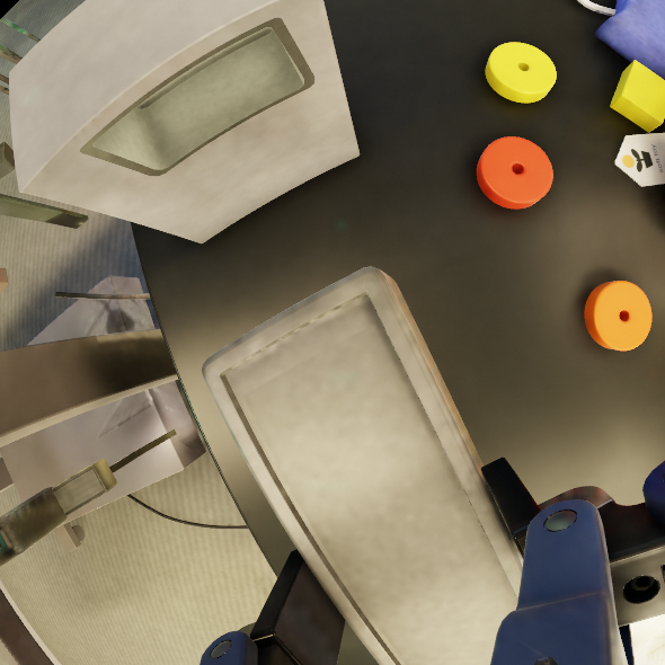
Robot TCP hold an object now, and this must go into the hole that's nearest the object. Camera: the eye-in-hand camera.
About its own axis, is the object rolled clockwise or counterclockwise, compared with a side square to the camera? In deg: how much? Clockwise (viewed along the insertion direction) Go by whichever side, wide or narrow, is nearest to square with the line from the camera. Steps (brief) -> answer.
Across its leading end, its midline runs from [222, 358] to [385, 267]
Square to the camera, that would run from [215, 358] to [385, 271]
So it's rolled about 13° counterclockwise
Final answer: Counterclockwise, 13 deg
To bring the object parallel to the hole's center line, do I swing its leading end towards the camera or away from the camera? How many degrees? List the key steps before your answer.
If it were straight, the object would be seen about 83° from end-on
It's seen about 81° from end-on
Its back end leans 83 - 81 = 2° towards the camera, so its leading end points away from the camera
Final answer: Towards, 2 deg
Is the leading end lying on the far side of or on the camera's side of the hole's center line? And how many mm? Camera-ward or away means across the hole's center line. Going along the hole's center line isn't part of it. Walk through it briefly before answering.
Leading end at [299, 312], hole at [204, 105]
Gap along the axis ≈ 65.8 mm
Pushed straight in, it lands at [210, 116]
Its miss has a component of 12.3 px away from the camera
Scale that way ≈ 1.98 px/mm
Offset = 12.3 / 1.98 = 6.2 mm
Final answer: Far side, 6.2 mm
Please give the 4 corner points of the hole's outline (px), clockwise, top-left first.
[91, 144], [279, 21], [306, 86], [155, 176]
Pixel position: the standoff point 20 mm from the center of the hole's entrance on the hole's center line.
[225, 157]
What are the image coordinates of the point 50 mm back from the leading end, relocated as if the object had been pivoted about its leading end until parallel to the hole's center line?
[388, 481]
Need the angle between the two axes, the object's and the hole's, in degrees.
2 deg
